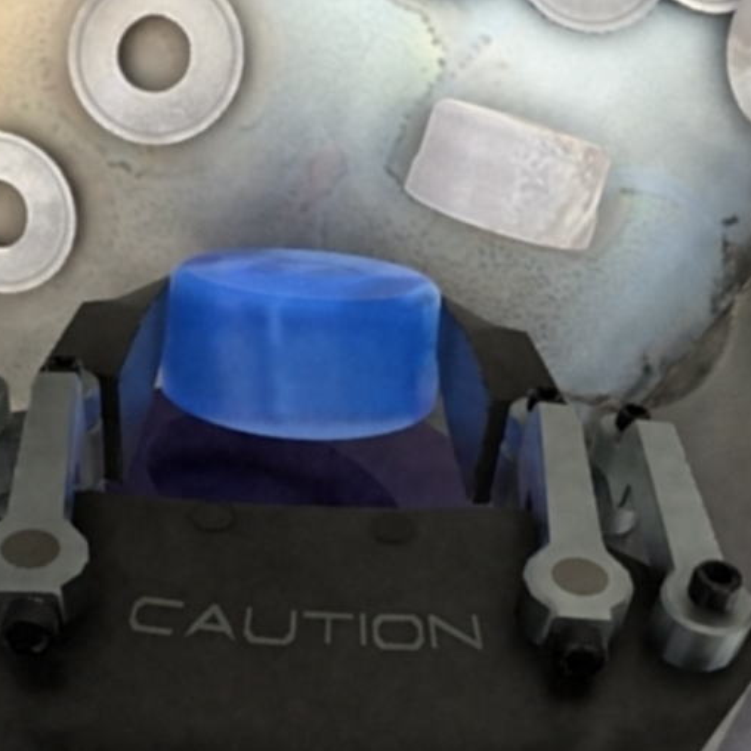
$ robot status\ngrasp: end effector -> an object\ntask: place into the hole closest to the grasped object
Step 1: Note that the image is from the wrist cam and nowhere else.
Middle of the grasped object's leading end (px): [298, 386]
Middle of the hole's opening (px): [278, 487]
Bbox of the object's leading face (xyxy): [159, 346, 434, 440]
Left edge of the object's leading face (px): [165, 369]
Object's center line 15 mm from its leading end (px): [303, 318]
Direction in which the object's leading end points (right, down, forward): [-0.08, 0.99, 0.09]
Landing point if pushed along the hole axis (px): [262, 475]

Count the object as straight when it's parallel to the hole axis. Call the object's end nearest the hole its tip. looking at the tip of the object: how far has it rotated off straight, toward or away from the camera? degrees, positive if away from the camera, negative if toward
-3°

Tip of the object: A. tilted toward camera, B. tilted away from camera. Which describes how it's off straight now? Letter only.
A

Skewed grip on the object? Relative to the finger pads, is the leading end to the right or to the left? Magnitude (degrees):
0°
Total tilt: 17°
